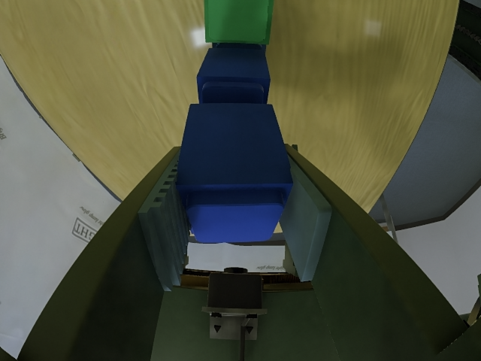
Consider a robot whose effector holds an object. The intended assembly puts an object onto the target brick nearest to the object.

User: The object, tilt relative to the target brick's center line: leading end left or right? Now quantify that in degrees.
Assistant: Left, 4.4°
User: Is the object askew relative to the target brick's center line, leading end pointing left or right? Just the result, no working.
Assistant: Left
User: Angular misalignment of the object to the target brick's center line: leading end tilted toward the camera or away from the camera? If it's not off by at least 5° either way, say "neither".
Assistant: neither
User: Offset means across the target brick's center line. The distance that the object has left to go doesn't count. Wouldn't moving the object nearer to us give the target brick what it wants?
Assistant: Yes
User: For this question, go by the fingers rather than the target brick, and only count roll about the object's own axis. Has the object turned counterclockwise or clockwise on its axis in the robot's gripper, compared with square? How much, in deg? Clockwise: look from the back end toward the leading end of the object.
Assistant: Clockwise, 1.5°
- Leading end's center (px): (230, 134)
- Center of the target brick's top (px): (232, 112)
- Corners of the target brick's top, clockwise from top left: (200, 86), (265, 88), (258, 135), (204, 133)
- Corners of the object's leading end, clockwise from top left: (189, 103), (272, 103), (262, 159), (197, 159)
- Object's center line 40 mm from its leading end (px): (234, 218)
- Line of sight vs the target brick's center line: 36.4°
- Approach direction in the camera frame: [0.02, -0.81, 0.58]
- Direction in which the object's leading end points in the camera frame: [-0.06, -0.79, 0.60]
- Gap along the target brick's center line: 10.6 mm
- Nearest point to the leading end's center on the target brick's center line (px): (230, 127)
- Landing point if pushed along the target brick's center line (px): (231, 119)
